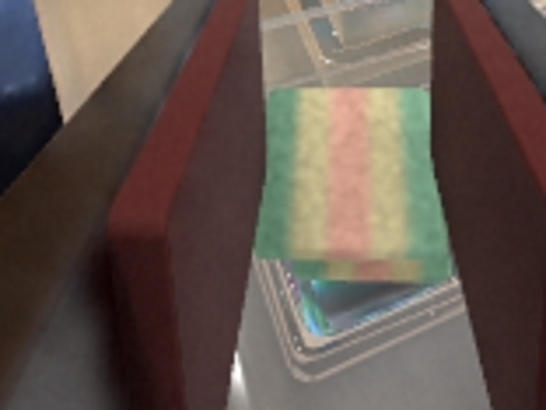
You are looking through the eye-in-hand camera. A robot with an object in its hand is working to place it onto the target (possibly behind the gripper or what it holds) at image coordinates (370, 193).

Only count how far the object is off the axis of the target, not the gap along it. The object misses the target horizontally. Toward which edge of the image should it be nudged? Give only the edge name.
right

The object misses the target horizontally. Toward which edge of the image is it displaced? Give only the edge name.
left

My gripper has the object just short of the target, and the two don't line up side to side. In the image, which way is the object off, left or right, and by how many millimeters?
Left, 3 mm

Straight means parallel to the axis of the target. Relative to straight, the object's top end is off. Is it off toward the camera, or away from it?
away

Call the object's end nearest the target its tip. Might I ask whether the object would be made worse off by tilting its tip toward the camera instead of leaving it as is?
Yes

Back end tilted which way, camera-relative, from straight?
Away from the camera.

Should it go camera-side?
No.

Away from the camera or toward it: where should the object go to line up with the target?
Away from it

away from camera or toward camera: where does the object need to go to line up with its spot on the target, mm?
away from camera, 4 mm

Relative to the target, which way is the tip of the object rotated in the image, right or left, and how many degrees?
Right, 9 degrees
